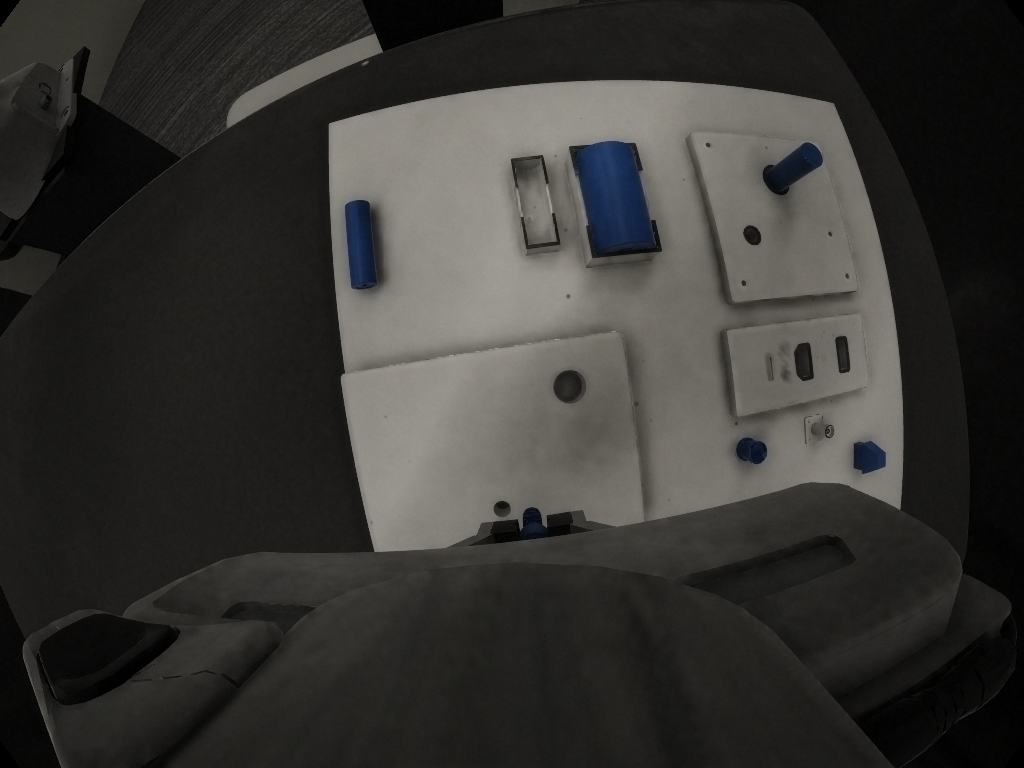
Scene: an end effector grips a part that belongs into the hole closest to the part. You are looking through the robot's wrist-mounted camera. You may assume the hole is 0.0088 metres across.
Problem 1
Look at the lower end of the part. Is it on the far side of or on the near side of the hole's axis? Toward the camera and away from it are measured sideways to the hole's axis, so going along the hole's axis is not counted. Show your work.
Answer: Leading end at (531, 515), hole at (502, 509)
Gap along the axis ≈ 34.5 mm
Pushed straight in, it lands at (528, 494)
Its miss has a component of 14.3 px to the near side
Scale that way ≈ 1.81 px/mm
Offset = 14.3 / 1.81 = 7.9 mm
Final answer: Near side
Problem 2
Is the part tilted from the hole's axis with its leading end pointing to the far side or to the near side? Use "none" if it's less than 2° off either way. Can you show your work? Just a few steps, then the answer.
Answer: Leading end at (531, 515)
20 mm back along its center line: (534, 536)
If it were straight, that would be at (534, 531)
The difference has a component of 4.9 px to the far side
At about 2.29 px/mm, that's 4.9 / 2.29 = 2.1 mm
Its tail end leans asin(2.1 / 20) = 6° that way, so its leading end points to the near side
Final answer: Near side
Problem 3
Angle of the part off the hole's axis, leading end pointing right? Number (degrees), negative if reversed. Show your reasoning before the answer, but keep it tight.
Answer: Leading end at (531, 515)
20 mm back along its center line: (534, 536)
If it were straight, that would be at (534, 531)
The difference has a component of 0.3 px right
At about 2.51 px/mm, that's 0.3 / 2.51 = 0.1 mm
Its tail end leans asin(0.1 / 20) = 0° that way
Final answer: 0
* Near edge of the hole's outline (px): (501, 501)
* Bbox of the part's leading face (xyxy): [522, 507, 541, 523]
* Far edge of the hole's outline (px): (502, 517)
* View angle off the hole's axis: 18°
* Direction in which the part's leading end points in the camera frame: [-0.01, -0.13, 0.99]
